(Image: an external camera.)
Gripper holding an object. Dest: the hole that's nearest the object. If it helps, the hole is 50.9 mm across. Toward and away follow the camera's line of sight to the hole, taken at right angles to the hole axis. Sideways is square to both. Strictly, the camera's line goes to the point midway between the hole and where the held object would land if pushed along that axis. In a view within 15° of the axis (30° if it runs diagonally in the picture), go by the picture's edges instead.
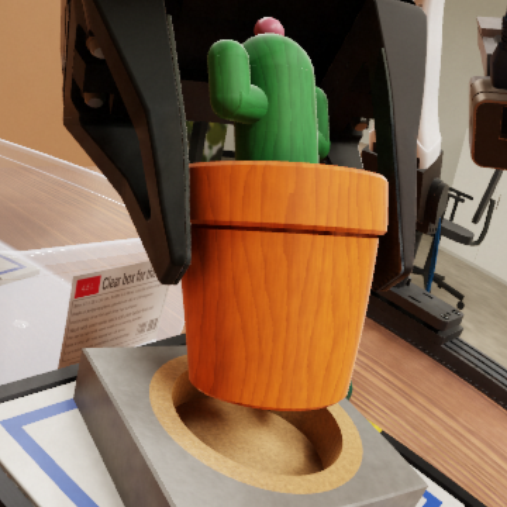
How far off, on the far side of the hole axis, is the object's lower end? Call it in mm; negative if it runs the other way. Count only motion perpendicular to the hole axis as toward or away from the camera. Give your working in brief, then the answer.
Leading end at (268, 384), hole at (259, 412)
Gap along the axis ≈ 7.7 mm
Pushed straight in, it lands at (259, 408)
Its miss has a component of 4.0 px to the far side
Scale that way ≈ 1.85 px/mm
Offset = 4.0 / 1.85 = 2.2 mm
Answer: +2.2
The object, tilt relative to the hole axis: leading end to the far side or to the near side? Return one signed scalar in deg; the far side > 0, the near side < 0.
-11
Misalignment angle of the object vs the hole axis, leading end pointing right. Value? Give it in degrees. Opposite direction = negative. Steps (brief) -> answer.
Leading end at (268, 384)
50 mm back along its center line: (277, 195)
If it were straight, that would be at (324, 207)
The difference has a component of 50.5 px left
At about 3.99 px/mm, that's 50.5 / 3.99 = 12.7 mm
Its tail end leans asin(12.7 / 50) = 15° that way, so its leading end points right
Answer: +15
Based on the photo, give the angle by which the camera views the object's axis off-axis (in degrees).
74°
